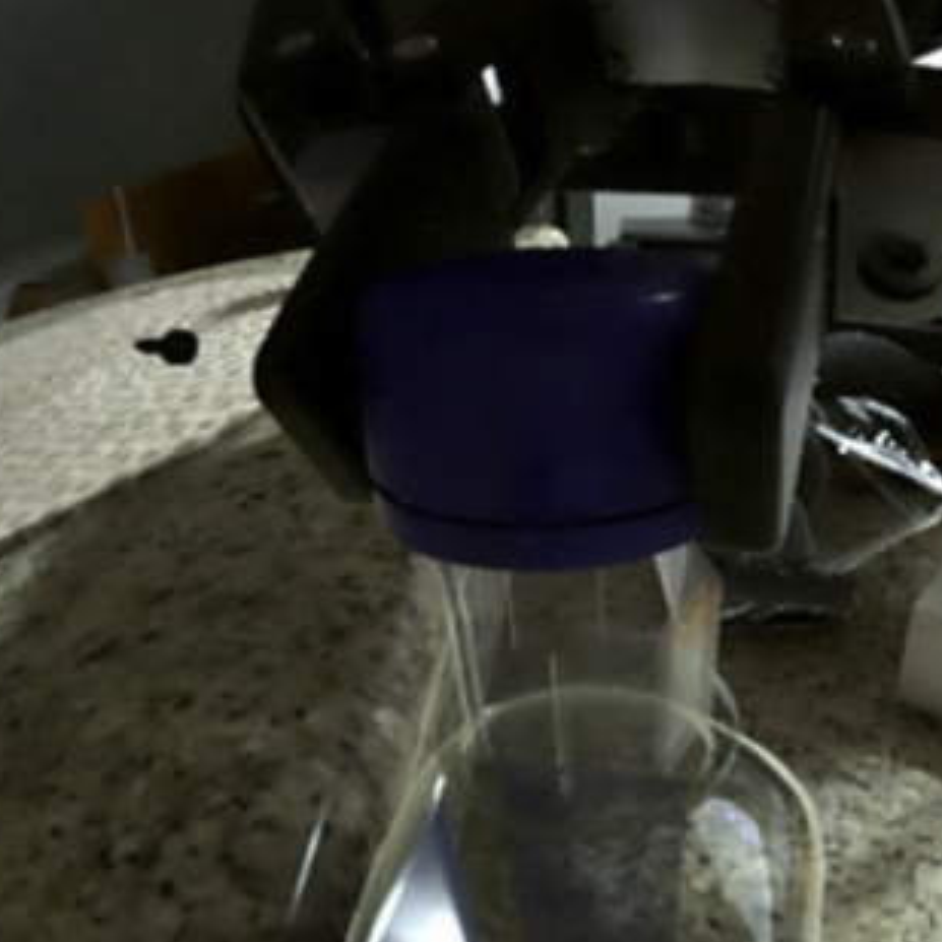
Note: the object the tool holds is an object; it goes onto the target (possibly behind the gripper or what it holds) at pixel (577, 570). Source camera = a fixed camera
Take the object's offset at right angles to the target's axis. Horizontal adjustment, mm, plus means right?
2 mm

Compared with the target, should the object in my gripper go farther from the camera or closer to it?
It should go closer to the camera.

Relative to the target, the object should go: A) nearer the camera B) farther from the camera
A

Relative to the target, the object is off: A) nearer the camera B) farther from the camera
B

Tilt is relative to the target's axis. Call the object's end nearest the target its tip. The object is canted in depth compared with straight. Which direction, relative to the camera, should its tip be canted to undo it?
Away from the camera

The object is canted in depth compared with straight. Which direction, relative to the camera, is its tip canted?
Toward the camera

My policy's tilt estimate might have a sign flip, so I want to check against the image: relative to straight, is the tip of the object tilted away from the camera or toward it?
The tip is tilted toward the camera.
